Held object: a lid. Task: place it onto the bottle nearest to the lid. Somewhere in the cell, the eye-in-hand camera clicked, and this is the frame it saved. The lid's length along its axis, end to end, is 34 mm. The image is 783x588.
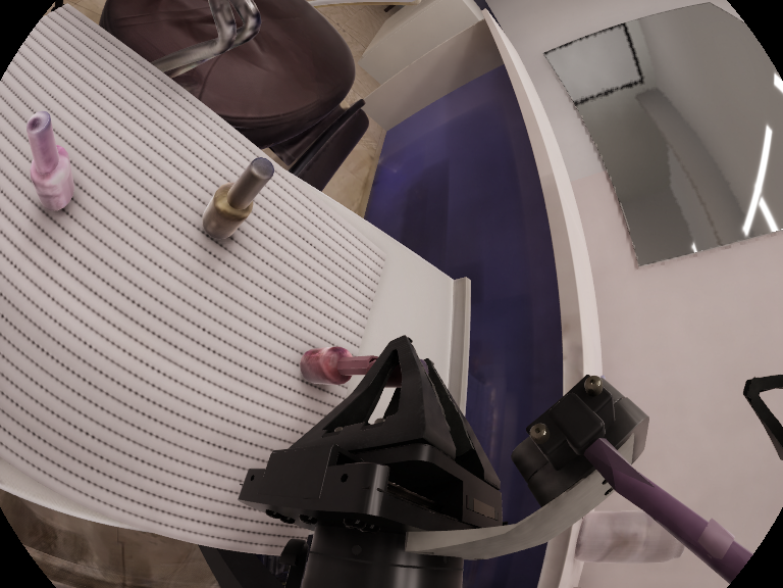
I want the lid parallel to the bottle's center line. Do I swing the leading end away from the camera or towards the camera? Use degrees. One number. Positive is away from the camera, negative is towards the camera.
1

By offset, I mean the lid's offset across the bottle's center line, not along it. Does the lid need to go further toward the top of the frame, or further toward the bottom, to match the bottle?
Further toward the top

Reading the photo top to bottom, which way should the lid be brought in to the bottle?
Toward the top

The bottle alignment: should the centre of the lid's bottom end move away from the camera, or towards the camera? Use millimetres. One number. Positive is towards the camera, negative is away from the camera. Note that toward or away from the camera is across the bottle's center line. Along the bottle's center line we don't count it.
-3

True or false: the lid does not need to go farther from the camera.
False
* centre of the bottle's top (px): (374, 365)
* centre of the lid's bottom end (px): (375, 373)
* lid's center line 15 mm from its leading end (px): (394, 373)
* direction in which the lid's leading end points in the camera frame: [-0.73, 0.19, 0.66]
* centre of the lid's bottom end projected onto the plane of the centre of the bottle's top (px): (370, 374)
